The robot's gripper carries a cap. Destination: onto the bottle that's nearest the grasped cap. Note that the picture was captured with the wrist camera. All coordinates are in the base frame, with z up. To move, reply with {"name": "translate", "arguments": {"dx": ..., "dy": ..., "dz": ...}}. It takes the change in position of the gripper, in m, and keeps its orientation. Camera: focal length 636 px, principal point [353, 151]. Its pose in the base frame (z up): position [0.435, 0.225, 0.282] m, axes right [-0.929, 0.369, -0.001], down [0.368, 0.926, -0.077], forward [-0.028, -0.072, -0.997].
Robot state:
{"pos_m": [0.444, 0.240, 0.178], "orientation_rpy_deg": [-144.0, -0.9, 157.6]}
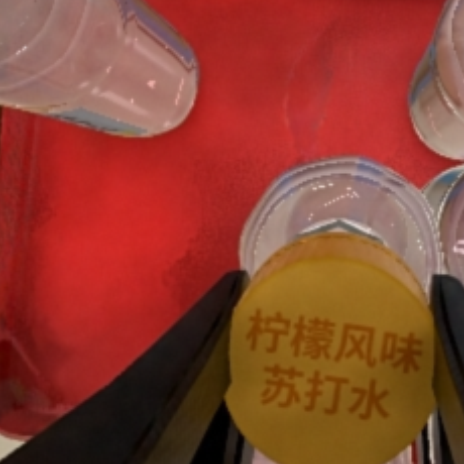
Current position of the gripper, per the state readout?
[0.444, 0.240, 0.178]
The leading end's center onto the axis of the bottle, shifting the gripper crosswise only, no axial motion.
{"name": "translate", "arguments": {"dx": -0.001, "dy": -0.003, "dz": 0.000}}
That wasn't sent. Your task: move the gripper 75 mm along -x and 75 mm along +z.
{"name": "translate", "arguments": {"dx": -0.075, "dy": 0.000, "dz": 0.075}}
